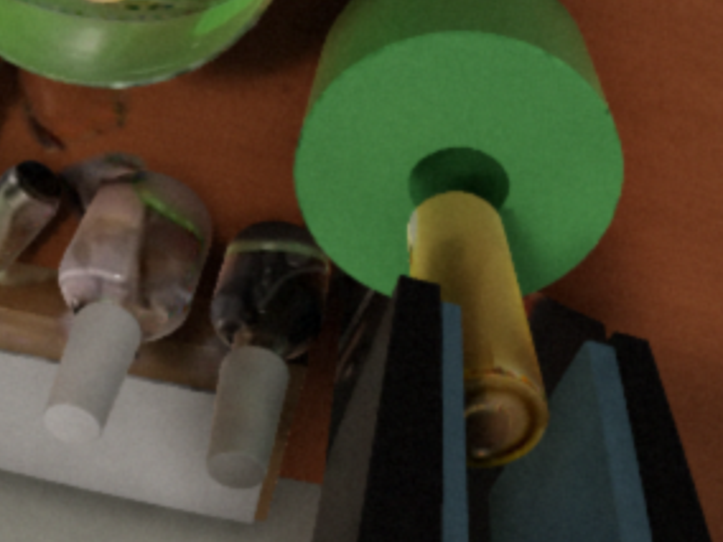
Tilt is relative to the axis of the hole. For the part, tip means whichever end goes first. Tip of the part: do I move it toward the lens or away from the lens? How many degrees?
Toward the lens, 8°
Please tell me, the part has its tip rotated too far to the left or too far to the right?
Too far to the left.
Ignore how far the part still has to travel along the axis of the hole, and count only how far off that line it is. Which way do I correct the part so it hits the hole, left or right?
right
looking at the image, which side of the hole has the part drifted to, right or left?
left
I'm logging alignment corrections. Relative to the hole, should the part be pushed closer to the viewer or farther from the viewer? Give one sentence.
It should be pushed farther from the viewer.
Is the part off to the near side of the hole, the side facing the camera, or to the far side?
near
